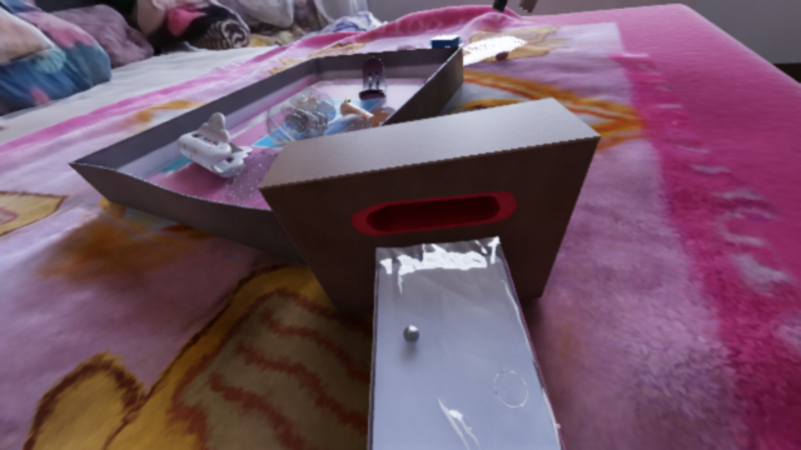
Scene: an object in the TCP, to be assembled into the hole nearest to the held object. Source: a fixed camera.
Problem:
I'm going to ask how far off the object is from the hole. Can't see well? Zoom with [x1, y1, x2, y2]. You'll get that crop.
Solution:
[280, 90, 640, 450]
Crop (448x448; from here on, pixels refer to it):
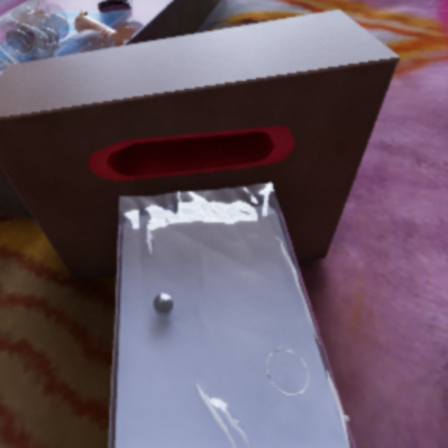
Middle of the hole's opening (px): x=189, y=154
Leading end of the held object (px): x=194, y=189
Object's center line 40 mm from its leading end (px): x=216, y=375
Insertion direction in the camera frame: [-0.02, -0.68, 0.73]
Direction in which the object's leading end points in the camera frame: [-0.01, -0.77, 0.64]
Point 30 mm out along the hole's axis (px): x=205, y=261
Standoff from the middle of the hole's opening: 6 mm
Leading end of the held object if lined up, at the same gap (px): x=191, y=169
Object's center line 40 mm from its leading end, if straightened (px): x=221, y=368
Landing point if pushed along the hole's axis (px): x=191, y=174
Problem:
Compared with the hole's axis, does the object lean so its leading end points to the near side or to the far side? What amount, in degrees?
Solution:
Near side, 7°
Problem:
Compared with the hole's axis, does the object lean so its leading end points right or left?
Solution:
Right
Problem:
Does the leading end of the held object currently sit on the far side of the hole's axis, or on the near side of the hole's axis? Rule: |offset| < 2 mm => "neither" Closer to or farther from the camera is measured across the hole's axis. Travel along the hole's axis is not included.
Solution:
Far side
